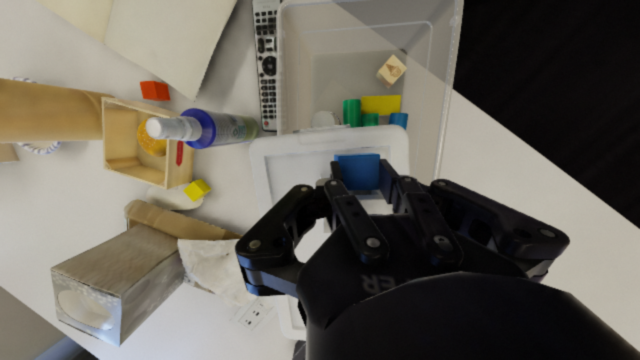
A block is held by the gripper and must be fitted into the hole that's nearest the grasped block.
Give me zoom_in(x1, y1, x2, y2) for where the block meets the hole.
zoom_in(300, 120, 400, 220)
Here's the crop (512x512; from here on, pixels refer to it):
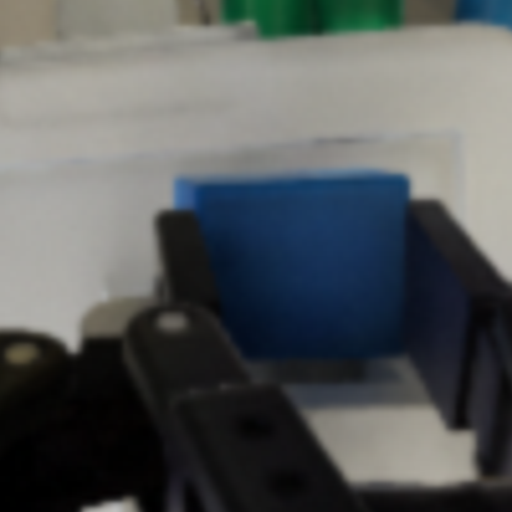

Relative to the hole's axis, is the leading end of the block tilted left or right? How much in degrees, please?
right, 1 degree

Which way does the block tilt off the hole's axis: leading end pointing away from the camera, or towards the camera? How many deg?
towards, 1 degree

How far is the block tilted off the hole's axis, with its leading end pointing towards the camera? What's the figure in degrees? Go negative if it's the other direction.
1

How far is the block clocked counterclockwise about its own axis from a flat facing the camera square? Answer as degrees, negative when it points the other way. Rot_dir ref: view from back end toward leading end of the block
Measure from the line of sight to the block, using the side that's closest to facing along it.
11

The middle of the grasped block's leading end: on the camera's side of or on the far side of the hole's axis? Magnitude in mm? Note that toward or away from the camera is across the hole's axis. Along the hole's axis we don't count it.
Hard to tell from this view: probably between 5.0 mm to the camera's side and 8.0 mm to the far side. A closer look or another angle would help.

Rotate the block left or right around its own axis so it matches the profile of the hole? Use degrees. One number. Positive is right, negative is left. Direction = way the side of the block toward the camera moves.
0
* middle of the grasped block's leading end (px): (286, 349)
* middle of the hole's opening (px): (282, 368)
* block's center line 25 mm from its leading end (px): (287, 203)
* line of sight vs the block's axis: 75 degrees
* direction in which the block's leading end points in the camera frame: [0.03, 0.98, 0.21]
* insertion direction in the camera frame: [0.01, 0.97, 0.24]
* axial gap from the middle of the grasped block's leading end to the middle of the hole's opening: 2.7 mm
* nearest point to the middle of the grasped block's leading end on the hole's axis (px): (283, 352)
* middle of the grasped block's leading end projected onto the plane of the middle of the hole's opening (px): (285, 365)
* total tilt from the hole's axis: 2 degrees
